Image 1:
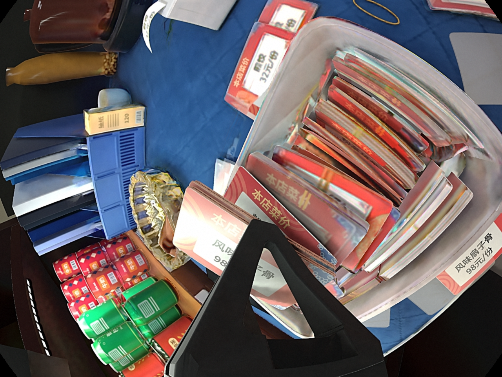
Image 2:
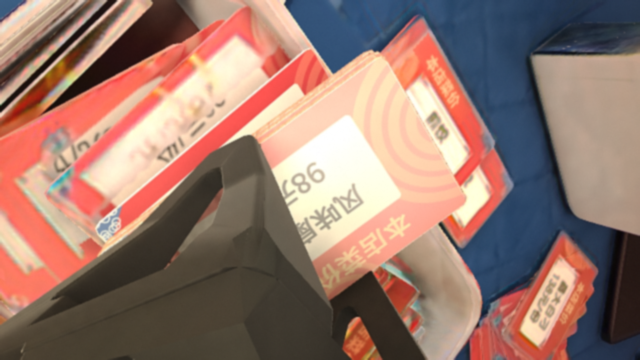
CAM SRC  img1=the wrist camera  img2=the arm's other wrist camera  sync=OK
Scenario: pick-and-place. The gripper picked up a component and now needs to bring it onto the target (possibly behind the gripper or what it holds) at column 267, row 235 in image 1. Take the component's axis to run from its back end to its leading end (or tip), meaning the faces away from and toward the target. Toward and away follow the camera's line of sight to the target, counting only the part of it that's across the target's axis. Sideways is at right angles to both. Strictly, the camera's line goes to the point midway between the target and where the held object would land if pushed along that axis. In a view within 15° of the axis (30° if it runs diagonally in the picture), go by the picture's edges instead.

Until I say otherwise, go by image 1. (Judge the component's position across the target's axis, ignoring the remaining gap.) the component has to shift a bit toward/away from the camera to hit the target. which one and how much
away, 1.2 mm

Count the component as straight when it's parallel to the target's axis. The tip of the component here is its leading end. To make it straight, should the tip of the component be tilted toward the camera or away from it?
The tip should be tilted 3° toward the camera.

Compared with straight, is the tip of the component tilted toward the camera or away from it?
The tip is tilted 3° away from the camera.

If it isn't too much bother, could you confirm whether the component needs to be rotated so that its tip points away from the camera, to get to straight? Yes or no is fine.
No

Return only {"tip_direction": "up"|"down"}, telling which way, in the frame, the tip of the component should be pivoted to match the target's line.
{"tip_direction": "down"}

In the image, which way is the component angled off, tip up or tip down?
Tip up

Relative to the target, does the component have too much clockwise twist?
No.

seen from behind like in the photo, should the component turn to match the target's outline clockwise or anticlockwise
clockwise

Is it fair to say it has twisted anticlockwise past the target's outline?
Yes
